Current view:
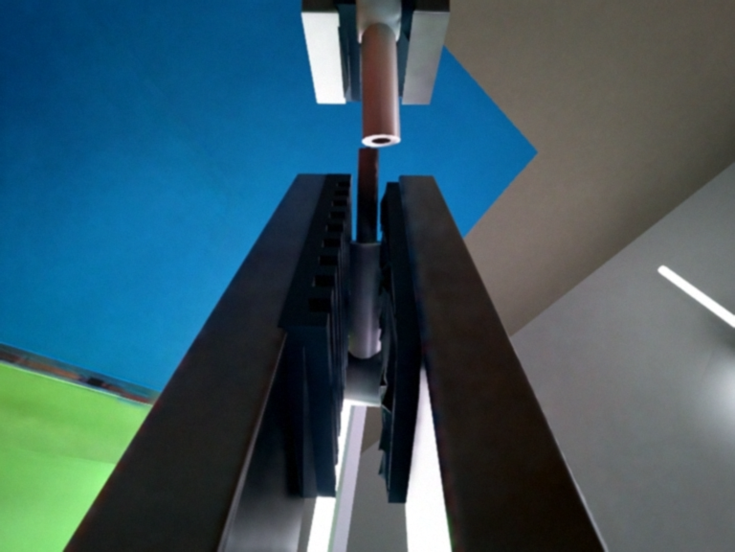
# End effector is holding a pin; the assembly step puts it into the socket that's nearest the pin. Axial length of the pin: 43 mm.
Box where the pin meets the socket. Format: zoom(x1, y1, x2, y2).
zoom(220, 70, 510, 360)
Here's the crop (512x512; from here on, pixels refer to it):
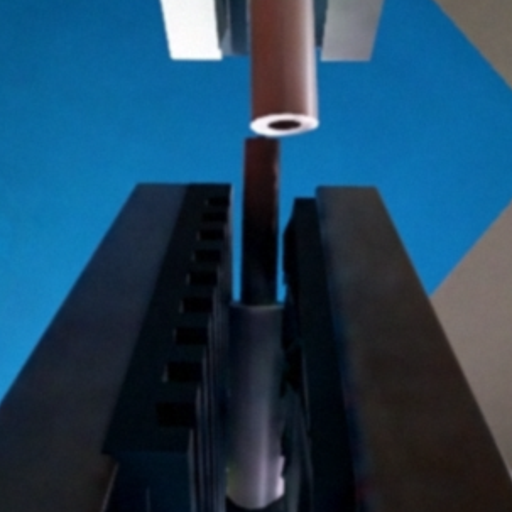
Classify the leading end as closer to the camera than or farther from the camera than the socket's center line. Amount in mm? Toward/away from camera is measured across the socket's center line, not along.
closer, 6.1 mm
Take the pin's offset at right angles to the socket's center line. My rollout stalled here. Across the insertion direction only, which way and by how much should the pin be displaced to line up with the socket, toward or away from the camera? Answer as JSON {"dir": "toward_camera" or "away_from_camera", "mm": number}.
{"dir": "away_from_camera", "mm": 6.1}
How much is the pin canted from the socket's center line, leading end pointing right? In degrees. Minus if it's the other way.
0
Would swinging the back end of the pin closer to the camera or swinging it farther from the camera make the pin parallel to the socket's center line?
closer
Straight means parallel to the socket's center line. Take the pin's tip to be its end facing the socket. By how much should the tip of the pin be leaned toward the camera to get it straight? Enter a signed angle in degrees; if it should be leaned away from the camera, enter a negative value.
-13°
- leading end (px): [262, 135]
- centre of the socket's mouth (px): [284, 123]
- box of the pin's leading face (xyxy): [243, 133, 280, 137]
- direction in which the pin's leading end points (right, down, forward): [0.02, -0.98, -0.21]
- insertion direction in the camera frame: [0.02, -1.00, 0.02]
